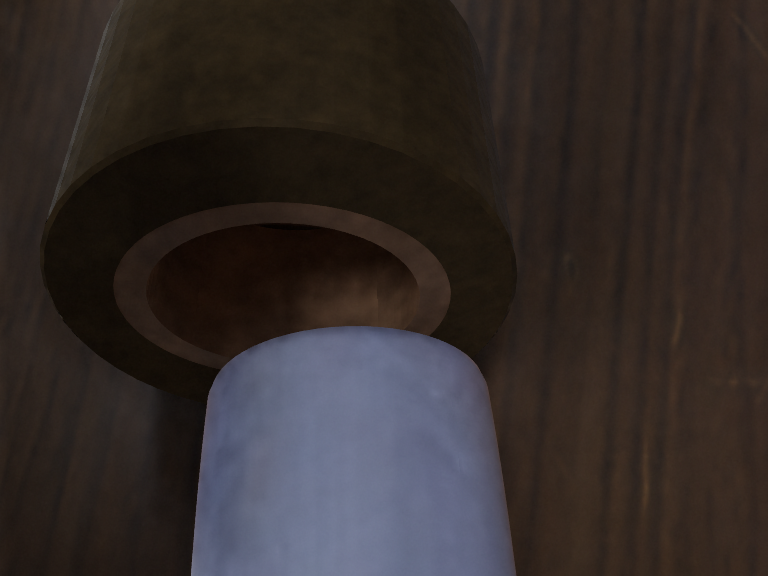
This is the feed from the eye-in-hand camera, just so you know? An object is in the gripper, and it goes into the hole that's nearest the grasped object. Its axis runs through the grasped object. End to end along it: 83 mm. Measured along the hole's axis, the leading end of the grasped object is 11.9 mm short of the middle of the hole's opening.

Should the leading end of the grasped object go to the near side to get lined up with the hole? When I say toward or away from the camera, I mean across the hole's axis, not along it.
yes
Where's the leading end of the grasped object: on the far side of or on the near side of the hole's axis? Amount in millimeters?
3 mm to the far side
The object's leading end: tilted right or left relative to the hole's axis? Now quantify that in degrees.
1 degree left
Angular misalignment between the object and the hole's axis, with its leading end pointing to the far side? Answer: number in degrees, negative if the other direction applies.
1
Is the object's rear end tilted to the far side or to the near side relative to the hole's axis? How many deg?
1 degree to the near side
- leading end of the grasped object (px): [348, 391]
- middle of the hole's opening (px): [284, 301]
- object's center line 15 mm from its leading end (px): [352, 501]
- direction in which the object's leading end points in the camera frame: [-0.05, -0.78, 0.63]
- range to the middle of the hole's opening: 10.9 cm
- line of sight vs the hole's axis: 53 degrees
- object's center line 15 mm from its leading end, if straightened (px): [349, 503]
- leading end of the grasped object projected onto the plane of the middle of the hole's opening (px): [348, 315]
